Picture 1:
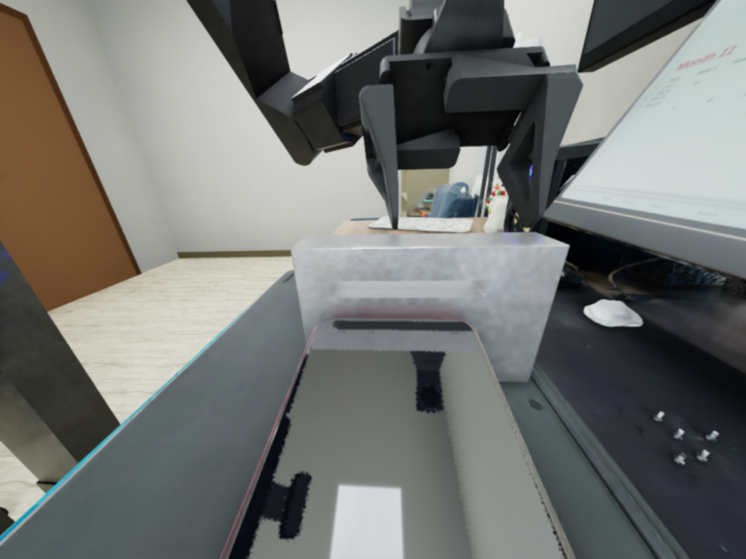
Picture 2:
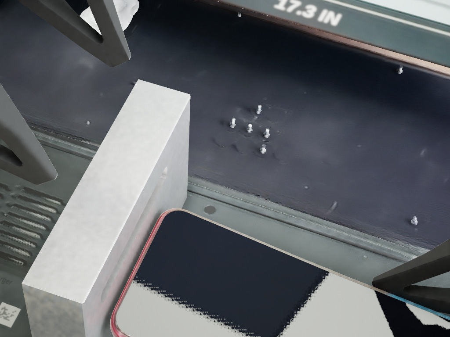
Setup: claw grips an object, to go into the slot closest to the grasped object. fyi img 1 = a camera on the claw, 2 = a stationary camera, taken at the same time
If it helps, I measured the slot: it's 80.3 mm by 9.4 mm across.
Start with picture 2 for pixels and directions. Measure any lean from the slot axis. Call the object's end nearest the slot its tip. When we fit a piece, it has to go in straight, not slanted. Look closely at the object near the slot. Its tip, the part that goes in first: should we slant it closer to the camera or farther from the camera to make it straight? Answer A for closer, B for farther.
B
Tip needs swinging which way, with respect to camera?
Away from the camera.
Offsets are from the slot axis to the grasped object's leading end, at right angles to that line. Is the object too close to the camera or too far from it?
Too far
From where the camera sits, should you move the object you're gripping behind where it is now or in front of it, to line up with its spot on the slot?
In front
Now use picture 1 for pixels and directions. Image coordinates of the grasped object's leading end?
(392, 320)
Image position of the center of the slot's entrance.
(406, 289)
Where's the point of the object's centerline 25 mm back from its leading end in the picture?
(394, 359)
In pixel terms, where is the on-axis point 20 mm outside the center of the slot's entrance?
(410, 309)
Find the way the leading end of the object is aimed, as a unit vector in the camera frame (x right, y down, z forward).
[0.04, -0.51, 0.86]
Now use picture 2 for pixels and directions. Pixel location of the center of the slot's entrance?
(135, 231)
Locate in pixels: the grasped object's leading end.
(135, 265)
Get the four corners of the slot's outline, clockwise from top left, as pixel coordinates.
(167, 163), (167, 175), (101, 306), (100, 295)
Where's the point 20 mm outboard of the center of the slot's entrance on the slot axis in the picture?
(175, 244)
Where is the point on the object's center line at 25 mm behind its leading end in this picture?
(184, 284)
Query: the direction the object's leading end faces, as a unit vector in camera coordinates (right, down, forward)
[-0.93, -0.36, 0.07]
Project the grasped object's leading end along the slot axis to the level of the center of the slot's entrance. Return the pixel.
(130, 263)
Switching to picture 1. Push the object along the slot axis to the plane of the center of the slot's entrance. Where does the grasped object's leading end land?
(392, 318)
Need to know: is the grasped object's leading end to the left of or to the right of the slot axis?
left
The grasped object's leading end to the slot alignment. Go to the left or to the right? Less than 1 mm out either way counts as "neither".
right
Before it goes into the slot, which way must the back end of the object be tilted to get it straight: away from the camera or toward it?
The back end must be tilted 8° toward the camera.
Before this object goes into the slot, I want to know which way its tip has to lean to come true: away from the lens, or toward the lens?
Away from the lens
